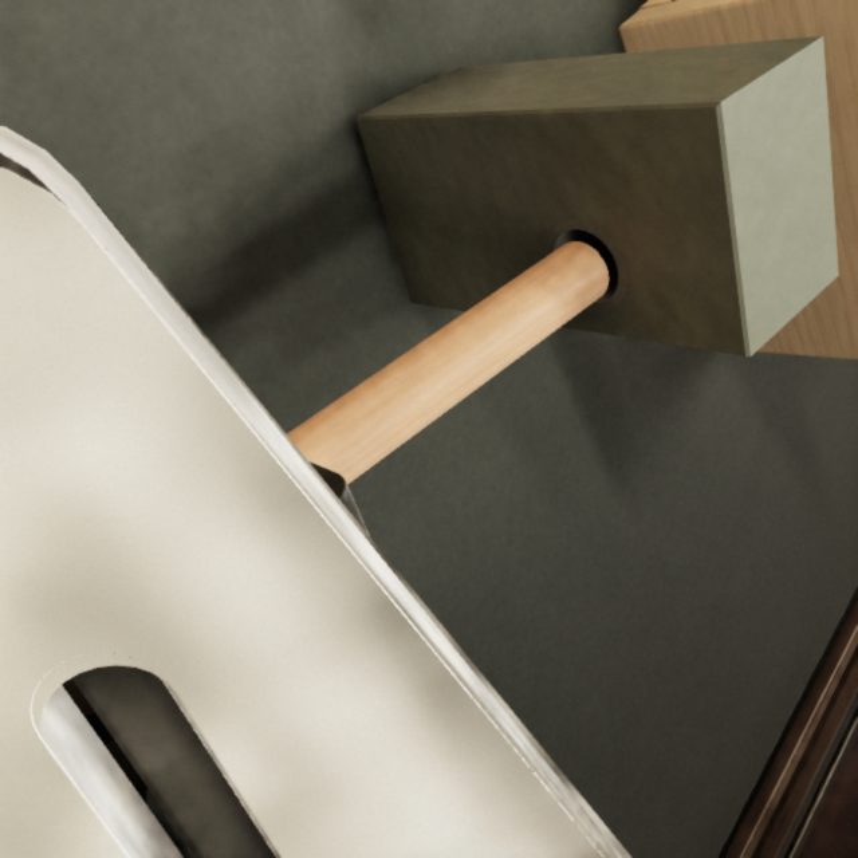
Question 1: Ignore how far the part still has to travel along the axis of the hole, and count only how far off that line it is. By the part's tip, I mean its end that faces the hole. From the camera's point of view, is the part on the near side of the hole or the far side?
The near side.

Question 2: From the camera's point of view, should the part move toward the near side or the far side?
Toward the far side.

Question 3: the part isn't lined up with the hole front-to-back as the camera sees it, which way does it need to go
back, away from the camera

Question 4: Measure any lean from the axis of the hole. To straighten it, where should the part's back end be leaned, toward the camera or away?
It should be leaned toward the camera.

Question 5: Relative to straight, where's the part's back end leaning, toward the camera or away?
It's leaning away from the camera.
